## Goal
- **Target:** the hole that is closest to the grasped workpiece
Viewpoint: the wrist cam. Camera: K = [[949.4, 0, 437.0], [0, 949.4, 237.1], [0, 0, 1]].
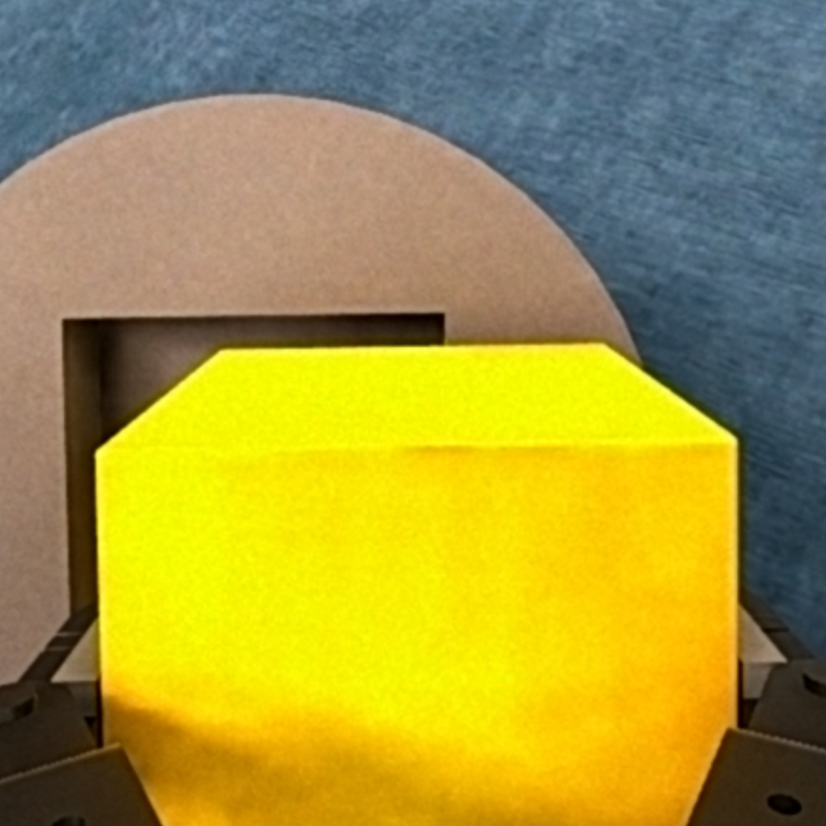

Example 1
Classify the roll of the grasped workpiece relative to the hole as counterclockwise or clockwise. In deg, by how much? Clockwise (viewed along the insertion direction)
0°
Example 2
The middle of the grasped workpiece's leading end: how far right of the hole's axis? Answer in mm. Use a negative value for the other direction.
29.4
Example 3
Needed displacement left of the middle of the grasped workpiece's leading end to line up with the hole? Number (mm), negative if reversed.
29.4
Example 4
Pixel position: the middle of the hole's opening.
(257, 505)
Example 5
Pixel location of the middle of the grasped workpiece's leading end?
(416, 536)
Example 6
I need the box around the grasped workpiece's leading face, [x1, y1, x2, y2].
[220, 343, 606, 729]
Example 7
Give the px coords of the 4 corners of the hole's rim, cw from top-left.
(61, 318), (445, 312), (451, 689), (71, 696)
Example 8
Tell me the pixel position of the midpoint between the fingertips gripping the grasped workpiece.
(419, 620)
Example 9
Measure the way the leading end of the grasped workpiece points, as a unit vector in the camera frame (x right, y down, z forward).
[-0.03, -0.04, 1.00]
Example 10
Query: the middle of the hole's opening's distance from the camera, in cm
18.4 cm
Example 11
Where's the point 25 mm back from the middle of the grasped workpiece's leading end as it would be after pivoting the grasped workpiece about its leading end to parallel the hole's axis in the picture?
(413, 591)
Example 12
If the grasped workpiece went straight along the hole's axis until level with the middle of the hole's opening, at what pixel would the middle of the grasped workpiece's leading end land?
(416, 532)
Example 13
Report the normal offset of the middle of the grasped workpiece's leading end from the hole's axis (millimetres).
29.6
